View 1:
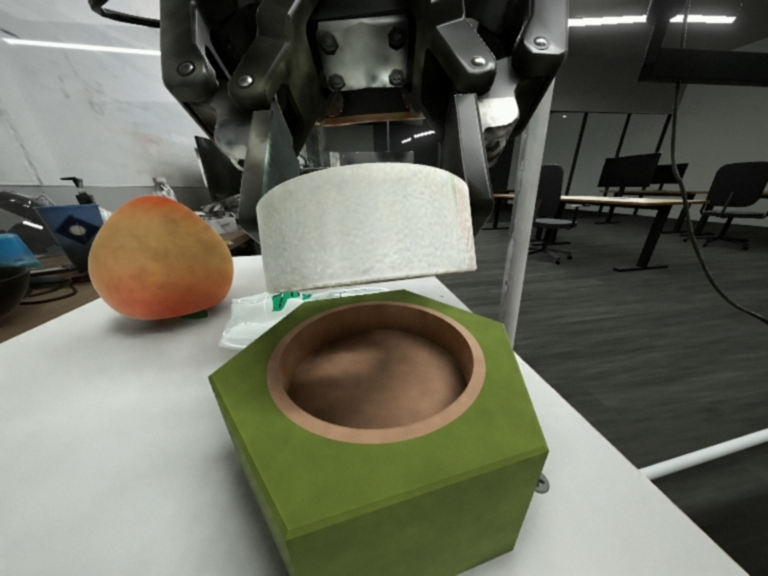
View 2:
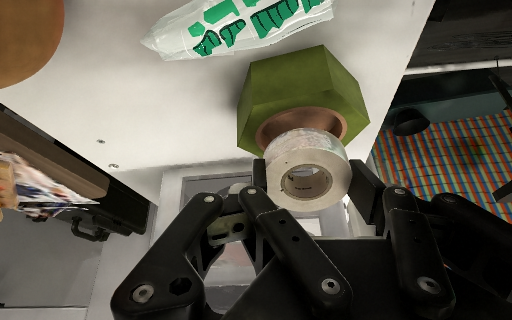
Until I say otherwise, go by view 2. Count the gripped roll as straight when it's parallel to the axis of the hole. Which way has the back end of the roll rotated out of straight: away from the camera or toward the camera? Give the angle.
Toward the camera, 22°
